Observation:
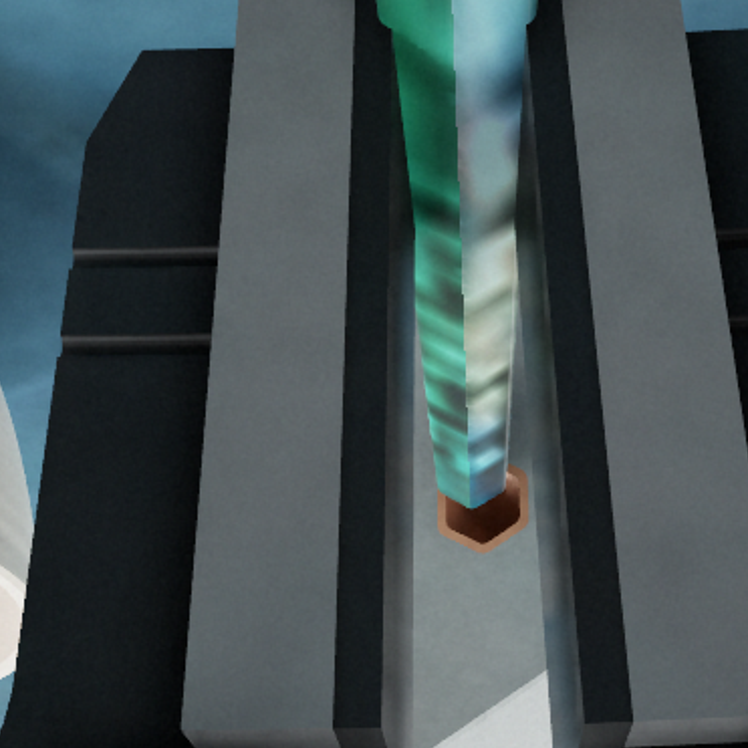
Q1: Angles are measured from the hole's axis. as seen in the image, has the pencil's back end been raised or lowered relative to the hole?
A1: it's been lowered.
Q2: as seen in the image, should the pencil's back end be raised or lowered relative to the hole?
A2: it should be raised.
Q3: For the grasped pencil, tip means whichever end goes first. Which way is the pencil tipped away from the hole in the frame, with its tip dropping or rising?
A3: rising
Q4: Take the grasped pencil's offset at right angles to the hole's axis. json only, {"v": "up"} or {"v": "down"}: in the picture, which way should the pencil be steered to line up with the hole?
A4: {"v": "down"}
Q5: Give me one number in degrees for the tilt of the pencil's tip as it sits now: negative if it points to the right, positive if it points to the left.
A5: +15°
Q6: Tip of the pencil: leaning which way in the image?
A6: Left
